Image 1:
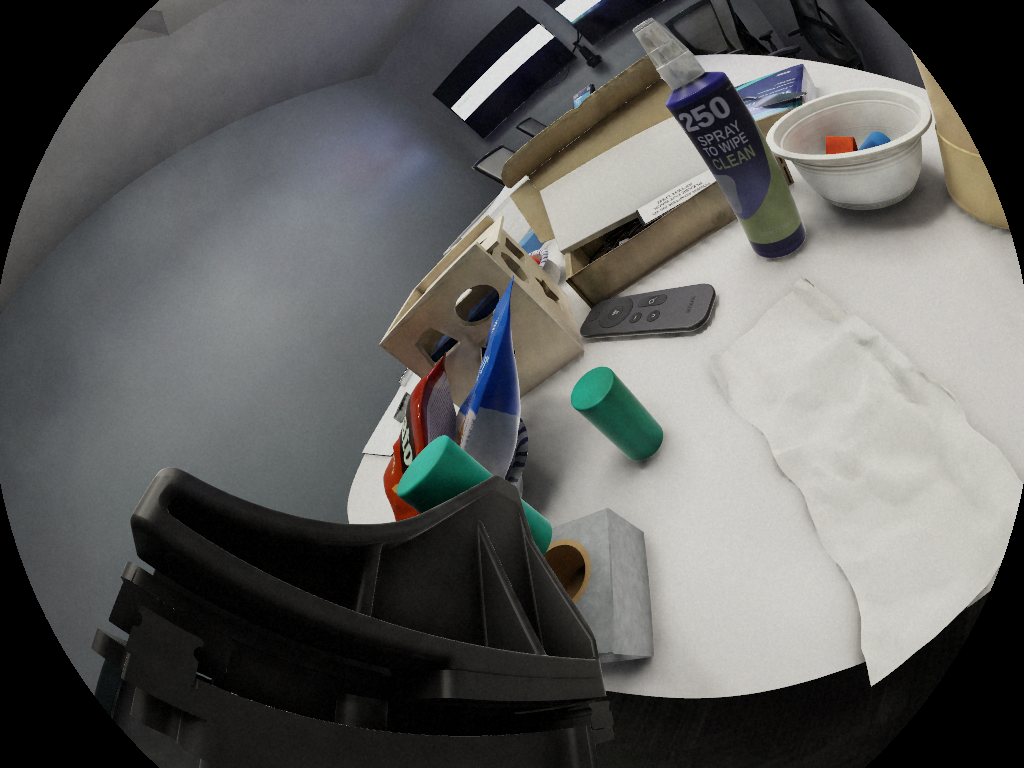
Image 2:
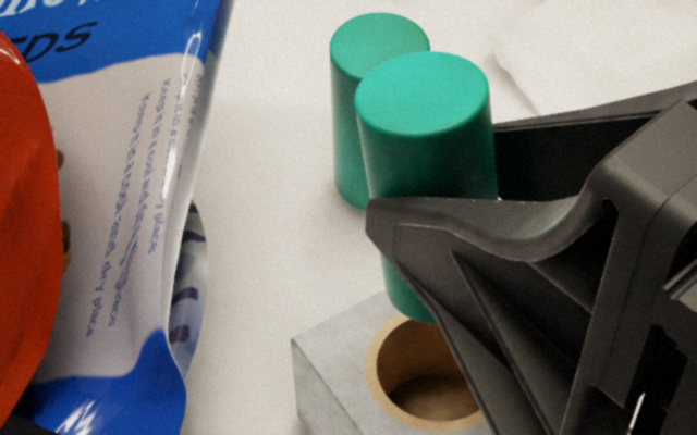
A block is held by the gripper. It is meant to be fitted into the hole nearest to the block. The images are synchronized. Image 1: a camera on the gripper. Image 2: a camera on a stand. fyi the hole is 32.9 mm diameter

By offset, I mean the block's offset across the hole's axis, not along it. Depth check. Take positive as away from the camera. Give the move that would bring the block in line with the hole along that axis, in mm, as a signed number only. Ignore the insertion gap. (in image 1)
+0.9
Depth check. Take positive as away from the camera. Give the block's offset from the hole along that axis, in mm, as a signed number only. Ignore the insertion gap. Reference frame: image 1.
-0.9
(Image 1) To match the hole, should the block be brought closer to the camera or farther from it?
Farther
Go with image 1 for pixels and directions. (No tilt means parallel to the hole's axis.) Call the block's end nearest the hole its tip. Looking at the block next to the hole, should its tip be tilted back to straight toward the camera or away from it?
Its tip should be tilted back away from the camera.
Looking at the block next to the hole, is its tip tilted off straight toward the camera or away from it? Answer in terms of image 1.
Its tip is tilted off toward the camera.
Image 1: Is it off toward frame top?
Yes
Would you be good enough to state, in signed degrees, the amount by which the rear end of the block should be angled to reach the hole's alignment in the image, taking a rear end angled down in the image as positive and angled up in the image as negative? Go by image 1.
+8°
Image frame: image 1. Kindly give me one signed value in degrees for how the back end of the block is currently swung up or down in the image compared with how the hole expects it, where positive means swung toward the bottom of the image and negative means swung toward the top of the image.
-8°
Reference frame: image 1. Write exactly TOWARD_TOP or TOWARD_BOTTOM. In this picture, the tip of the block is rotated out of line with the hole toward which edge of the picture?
TOWARD_BOTTOM
